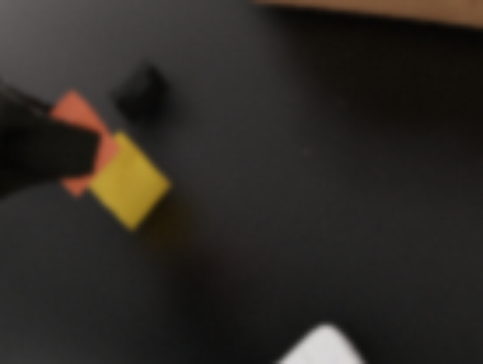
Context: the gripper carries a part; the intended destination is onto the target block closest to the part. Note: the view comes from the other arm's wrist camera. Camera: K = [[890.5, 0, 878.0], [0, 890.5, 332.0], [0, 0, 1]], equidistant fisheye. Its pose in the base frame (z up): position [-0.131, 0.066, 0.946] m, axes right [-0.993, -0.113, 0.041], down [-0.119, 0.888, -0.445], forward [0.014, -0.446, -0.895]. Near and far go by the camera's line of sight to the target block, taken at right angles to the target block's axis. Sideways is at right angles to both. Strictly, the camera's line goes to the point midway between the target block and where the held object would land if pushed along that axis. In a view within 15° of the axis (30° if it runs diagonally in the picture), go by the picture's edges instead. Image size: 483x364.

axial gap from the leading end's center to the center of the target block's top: 17.4 mm
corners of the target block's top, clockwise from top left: (119, 130), (142, 152), (100, 200), (80, 176)
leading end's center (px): (90, 164)

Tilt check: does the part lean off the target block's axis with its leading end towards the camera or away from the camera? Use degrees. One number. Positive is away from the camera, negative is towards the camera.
-5

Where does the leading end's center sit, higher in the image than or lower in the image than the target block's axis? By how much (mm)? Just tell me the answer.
lower, 7.6 mm

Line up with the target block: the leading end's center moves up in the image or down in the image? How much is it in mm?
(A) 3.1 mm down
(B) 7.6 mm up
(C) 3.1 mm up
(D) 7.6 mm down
B

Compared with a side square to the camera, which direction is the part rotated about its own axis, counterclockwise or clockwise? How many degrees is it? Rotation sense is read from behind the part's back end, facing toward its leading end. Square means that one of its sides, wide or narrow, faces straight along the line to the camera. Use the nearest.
counterclockwise, 2 degrees

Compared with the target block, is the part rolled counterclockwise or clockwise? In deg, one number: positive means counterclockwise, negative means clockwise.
1

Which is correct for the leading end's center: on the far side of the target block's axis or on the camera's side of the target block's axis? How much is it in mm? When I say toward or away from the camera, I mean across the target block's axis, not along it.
Unclear from this view: probably between 14.0 mm to the camera's side and 3.0 mm to the far side. A closer look or another angle would help.

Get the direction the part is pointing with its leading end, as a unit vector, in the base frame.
[-0.06, 0.09, -0.99]

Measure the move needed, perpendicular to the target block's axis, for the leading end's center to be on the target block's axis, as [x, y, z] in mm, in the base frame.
[7.8, -11.7, 0.0]
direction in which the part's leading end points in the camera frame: [0.01, 0.53, 0.85]
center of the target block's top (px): (110, 164)

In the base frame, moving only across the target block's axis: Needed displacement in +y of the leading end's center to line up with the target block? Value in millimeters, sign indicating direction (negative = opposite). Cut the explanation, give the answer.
-11.7

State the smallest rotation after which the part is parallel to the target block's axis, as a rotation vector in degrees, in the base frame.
[-5, -3, 0]
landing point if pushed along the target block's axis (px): (108, 182)
